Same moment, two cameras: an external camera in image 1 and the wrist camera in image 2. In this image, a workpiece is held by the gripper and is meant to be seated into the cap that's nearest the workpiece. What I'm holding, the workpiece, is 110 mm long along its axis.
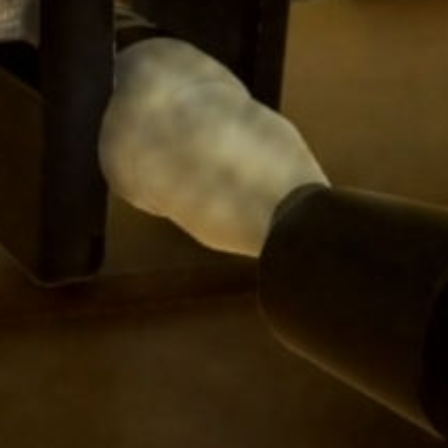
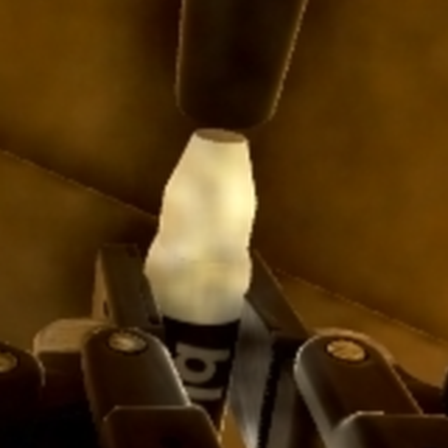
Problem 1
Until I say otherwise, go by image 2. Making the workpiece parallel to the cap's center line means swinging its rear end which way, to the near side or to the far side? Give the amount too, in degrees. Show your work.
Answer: Leading end at (220, 135)
30 mm back along its center line: (190, 307)
If it were straight, that would be at (192, 290)
The difference has a component of 19.4 px to the near side
At about 3.42 px/mm, that's 19.4 / 3.42 = 5.7 mm
Its rear end leans asin(5.7 / 30) = 11° that way, so its leading end points to the far side
Answer: Far side, 11°

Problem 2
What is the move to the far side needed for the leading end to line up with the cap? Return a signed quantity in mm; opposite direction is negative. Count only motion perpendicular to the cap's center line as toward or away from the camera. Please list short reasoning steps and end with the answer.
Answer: Image 2: leading end at (220, 135), cap at (224, 105)
Image 1: leading end at (304, 223), cap at (324, 269)
Let g be the gap along the axis, d the offset away from image 2's camera, and s the offset to the right in image 2
s ≈ 0.3 mm
In image 2 it looks 4.7 mm out along the axis: 0.92 g - 0.4 d = 4.7
In image 1 it looks -3.3 mm across the axis (down is positive): 0.97 d + 0.24 s = -3.3
Solving: g = 3.6 mm, d = -3.5 mm
Answer: 3.5
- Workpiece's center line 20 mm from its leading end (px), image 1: (191, 144)
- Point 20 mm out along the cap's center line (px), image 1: (200, 221)
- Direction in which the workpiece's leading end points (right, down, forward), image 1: [0.51, 0.33, -0.79]
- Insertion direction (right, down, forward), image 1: [0.55, 0.15, -0.82]
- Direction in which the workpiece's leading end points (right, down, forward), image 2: [0.08, -0.93, -0.37]
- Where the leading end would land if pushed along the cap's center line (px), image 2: (224, 115)
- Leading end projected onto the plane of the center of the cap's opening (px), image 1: (329, 231)

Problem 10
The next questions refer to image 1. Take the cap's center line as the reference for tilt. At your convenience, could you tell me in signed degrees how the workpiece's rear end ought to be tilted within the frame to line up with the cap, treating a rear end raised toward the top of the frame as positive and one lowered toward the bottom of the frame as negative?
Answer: -11°

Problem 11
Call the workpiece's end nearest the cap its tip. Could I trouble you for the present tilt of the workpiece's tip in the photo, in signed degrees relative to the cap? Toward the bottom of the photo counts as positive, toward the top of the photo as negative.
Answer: +11°
